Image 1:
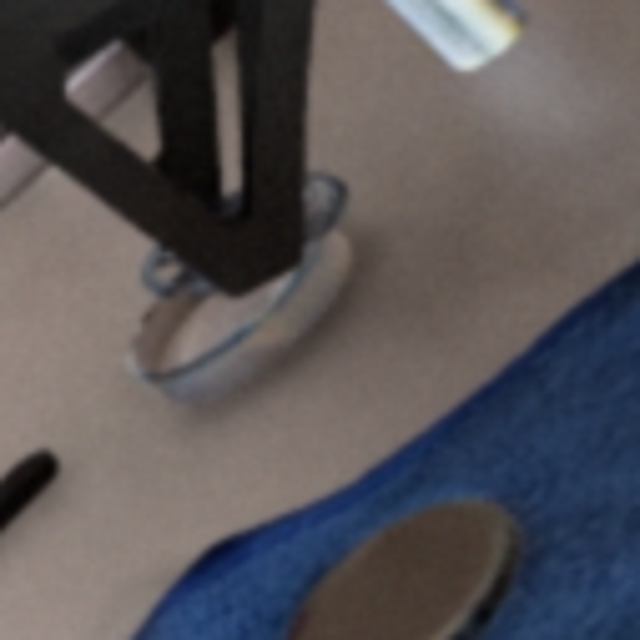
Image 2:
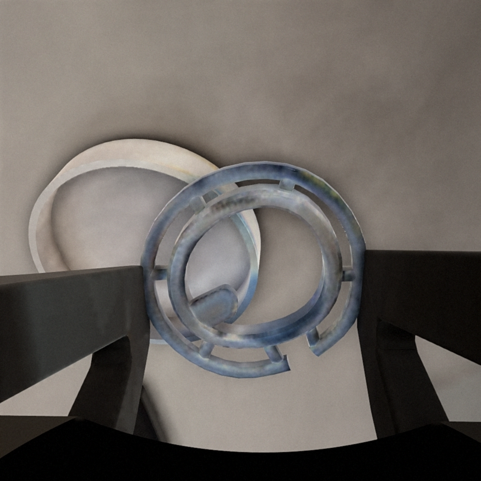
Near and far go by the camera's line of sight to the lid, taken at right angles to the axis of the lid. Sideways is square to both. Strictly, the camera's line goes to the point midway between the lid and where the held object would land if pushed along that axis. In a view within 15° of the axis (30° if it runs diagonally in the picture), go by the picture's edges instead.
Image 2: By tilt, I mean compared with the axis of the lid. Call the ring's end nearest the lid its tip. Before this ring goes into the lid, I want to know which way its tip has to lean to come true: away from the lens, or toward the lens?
Toward the lens
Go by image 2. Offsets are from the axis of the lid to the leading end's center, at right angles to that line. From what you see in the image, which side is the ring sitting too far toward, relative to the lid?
The right
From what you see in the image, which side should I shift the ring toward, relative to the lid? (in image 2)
The left
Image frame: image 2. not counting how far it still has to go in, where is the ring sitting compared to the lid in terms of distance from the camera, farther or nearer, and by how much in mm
nearer, 16.4 mm
